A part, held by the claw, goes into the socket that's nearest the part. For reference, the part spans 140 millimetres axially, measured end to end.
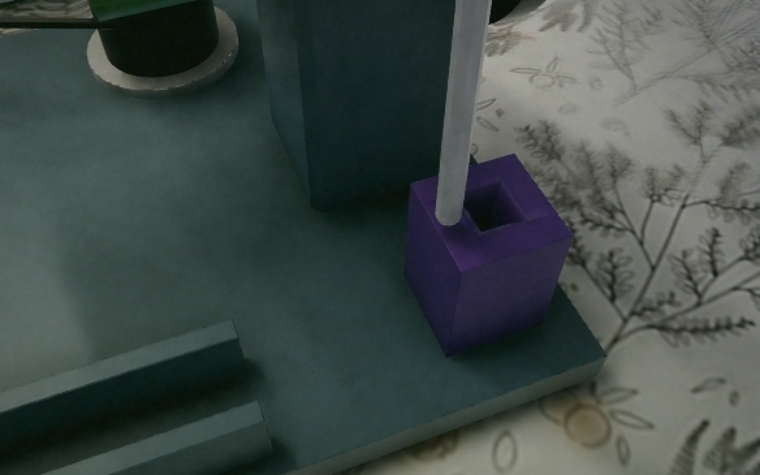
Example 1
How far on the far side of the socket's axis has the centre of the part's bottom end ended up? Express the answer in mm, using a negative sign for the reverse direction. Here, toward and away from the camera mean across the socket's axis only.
-8
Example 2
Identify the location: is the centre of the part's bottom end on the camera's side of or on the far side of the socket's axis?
camera's side
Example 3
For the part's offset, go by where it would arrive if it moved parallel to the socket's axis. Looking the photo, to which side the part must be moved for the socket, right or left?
Right
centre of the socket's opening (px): (489, 208)
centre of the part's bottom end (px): (447, 221)
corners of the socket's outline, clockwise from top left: (454, 197), (500, 183), (525, 219), (477, 234)
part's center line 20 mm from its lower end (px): (455, 151)
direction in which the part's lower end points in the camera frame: [0.03, 0.63, 0.77]
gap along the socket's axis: 3 mm
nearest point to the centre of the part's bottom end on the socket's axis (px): (491, 199)
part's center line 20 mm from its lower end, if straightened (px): (457, 152)
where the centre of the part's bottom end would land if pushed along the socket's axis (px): (446, 229)
